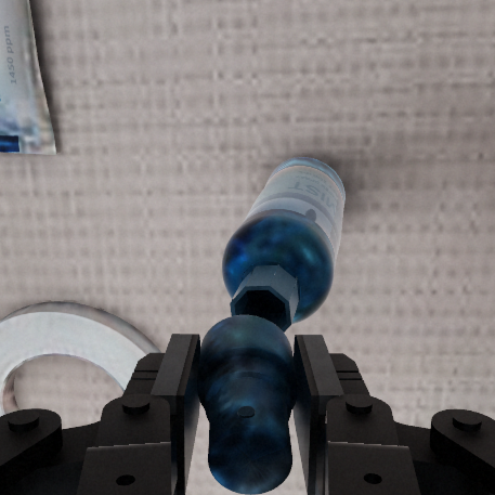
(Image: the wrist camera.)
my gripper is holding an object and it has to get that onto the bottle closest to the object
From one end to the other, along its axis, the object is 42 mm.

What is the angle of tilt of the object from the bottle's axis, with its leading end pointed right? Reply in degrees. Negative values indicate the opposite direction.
-11
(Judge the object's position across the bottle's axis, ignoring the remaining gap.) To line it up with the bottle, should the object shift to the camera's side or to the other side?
the camera's side
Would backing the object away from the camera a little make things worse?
Yes
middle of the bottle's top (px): [260, 314]
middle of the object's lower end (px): [246, 353]
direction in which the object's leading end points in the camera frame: [-0.03, -0.35, 0.94]
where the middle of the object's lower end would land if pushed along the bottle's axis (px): [259, 321]
